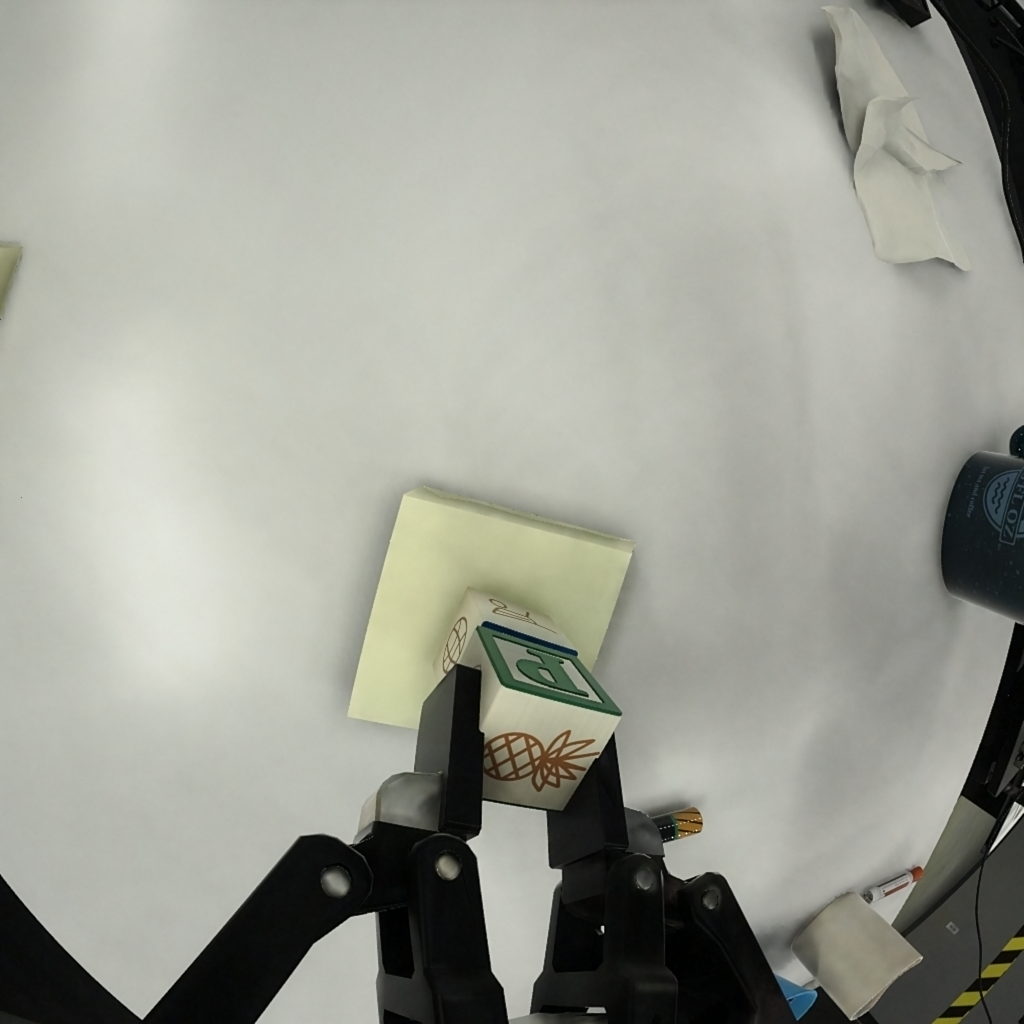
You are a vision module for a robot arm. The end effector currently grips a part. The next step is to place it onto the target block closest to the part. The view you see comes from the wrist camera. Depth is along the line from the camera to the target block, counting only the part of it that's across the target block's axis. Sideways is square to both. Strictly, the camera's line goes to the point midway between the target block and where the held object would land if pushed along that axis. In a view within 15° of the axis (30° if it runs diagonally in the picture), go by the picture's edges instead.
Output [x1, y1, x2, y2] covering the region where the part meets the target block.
[380, 540, 630, 790]
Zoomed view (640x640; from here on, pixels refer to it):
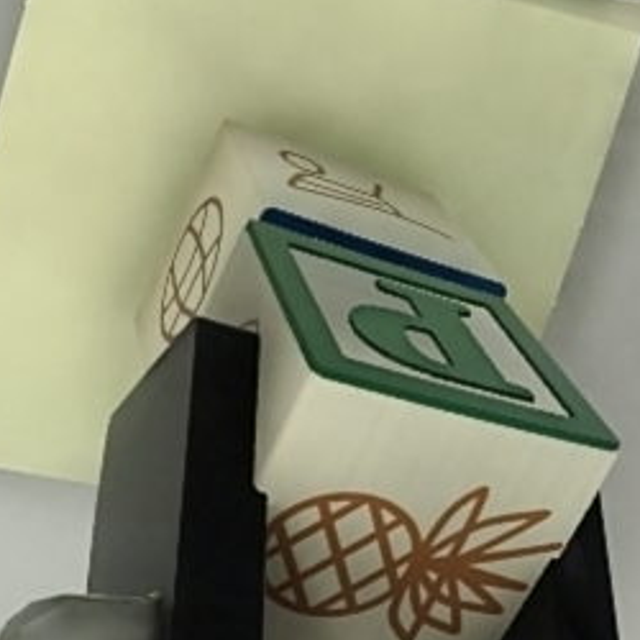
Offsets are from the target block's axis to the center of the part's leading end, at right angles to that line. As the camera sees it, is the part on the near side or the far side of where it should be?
the near side
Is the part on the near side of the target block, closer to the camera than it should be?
Yes
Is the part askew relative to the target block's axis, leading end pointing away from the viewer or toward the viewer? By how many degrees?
1° toward
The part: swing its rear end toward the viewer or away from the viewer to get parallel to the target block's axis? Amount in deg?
1° toward
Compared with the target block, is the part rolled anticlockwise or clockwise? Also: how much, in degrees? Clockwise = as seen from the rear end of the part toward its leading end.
0°
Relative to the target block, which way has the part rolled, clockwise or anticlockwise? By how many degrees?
0°
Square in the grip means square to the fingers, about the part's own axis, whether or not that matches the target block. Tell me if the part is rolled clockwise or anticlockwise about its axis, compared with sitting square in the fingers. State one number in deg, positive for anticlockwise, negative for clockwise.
0
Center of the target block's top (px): [336, 366]
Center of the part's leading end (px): [320, 382]
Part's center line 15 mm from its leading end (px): [357, 462]
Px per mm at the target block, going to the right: 9.3
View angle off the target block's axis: 32°
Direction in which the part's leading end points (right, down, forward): [-0.24, -0.19, 0.95]
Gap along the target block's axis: 6 mm
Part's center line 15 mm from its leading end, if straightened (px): [356, 461]
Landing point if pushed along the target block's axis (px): [307, 353]
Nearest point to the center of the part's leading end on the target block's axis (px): [350, 396]
